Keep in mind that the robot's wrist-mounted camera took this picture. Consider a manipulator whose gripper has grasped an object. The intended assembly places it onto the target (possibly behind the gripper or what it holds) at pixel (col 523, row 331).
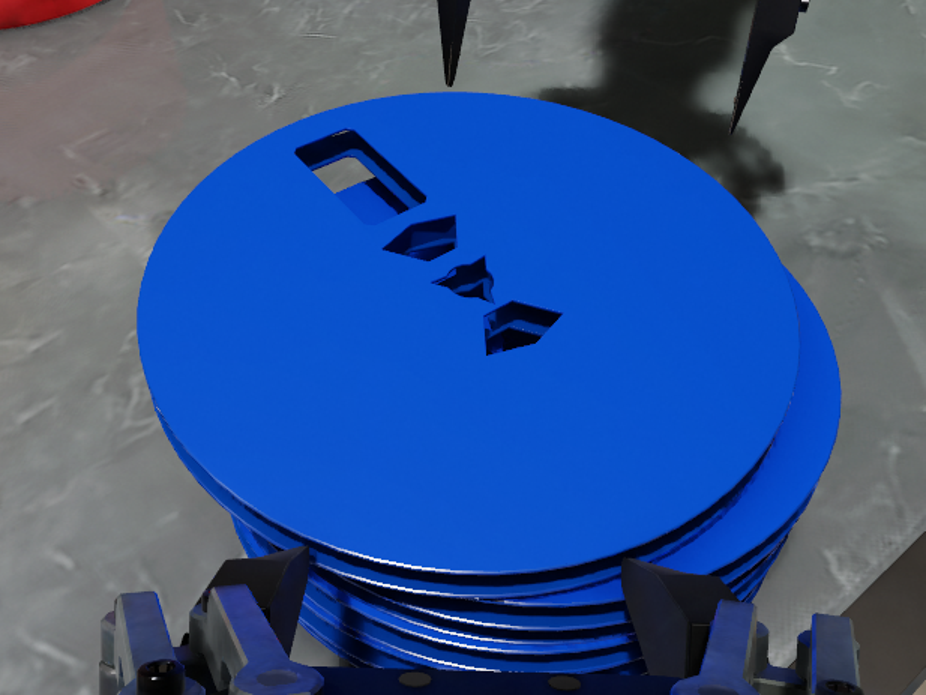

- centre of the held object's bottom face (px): [467, 309]
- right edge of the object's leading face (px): [785, 336]
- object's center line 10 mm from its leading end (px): [469, 284]
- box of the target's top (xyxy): [210, 156, 842, 605]
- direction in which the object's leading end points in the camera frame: [-0.03, 0.67, 0.74]
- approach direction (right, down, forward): [-0.02, 0.72, 0.70]
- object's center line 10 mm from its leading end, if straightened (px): [469, 283]
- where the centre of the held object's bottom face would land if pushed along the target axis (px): [467, 331]
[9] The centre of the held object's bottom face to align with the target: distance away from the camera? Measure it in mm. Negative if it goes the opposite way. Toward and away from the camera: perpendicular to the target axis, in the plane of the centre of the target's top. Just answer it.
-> 1.9
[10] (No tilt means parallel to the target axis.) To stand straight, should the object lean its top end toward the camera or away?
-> away
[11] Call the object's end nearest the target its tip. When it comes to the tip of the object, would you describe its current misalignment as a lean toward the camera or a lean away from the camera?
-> Away
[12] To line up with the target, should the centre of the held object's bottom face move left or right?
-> right
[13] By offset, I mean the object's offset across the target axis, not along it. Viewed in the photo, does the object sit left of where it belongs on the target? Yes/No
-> Yes
